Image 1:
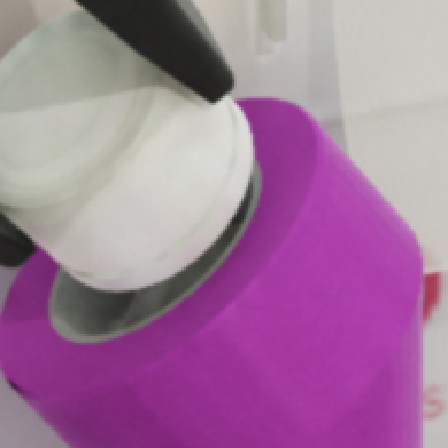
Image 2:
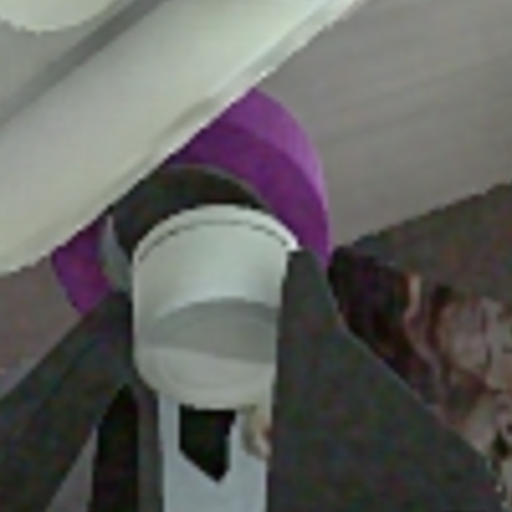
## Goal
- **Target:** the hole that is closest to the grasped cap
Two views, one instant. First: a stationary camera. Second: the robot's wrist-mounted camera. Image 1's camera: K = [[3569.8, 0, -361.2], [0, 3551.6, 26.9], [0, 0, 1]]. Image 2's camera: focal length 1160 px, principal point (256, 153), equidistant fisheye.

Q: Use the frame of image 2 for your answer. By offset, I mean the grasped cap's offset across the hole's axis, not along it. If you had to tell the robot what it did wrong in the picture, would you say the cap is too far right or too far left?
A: I'd say it's too far right.
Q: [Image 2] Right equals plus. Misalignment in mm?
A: 4.6 mm
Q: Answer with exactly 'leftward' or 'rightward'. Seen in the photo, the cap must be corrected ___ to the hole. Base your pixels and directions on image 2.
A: leftward
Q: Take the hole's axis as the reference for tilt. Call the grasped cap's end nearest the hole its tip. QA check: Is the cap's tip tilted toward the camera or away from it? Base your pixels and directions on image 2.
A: The tip is tilted 17° toward the camera.
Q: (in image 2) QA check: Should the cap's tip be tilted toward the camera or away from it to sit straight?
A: The tip should be tilted 17° away from the camera.
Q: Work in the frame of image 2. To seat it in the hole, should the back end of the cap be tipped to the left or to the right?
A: left
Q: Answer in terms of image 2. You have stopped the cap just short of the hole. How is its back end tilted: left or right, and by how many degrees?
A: Right, 5°
